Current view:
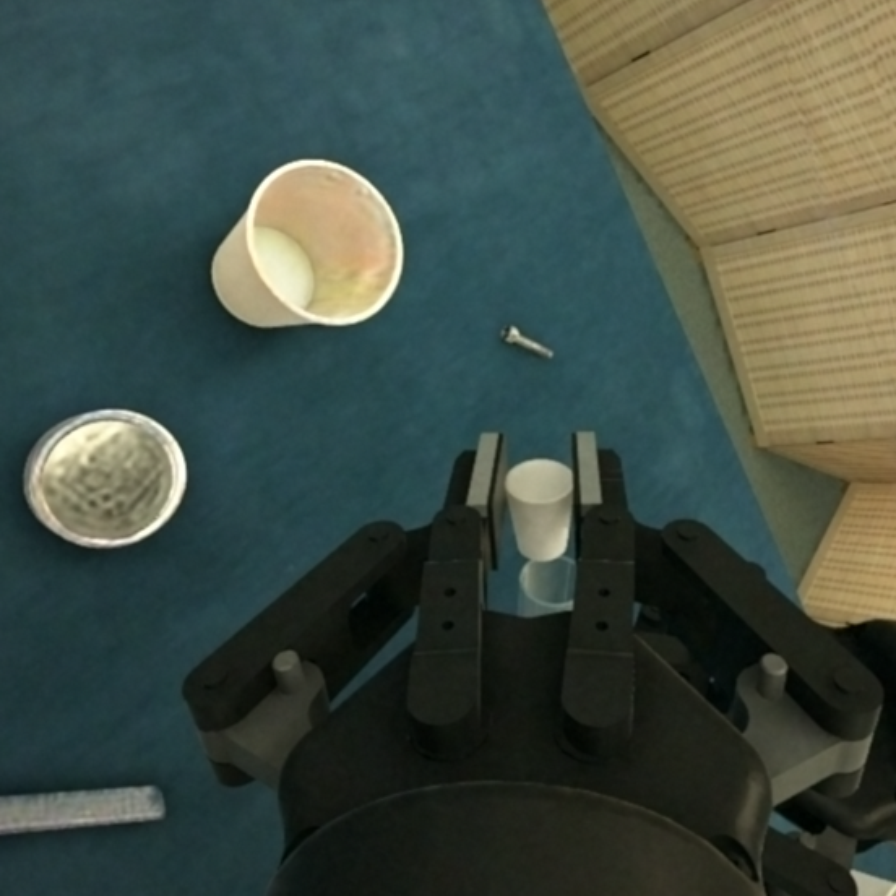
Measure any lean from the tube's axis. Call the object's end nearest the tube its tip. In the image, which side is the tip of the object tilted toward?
Right

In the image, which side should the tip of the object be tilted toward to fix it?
Left

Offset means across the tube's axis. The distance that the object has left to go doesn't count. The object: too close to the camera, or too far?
Too far

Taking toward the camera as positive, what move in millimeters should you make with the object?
7.8 mm

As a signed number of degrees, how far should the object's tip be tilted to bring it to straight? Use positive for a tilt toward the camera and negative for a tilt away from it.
-2°

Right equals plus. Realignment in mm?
4.6 mm

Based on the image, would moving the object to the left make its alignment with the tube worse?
Yes

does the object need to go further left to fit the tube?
no
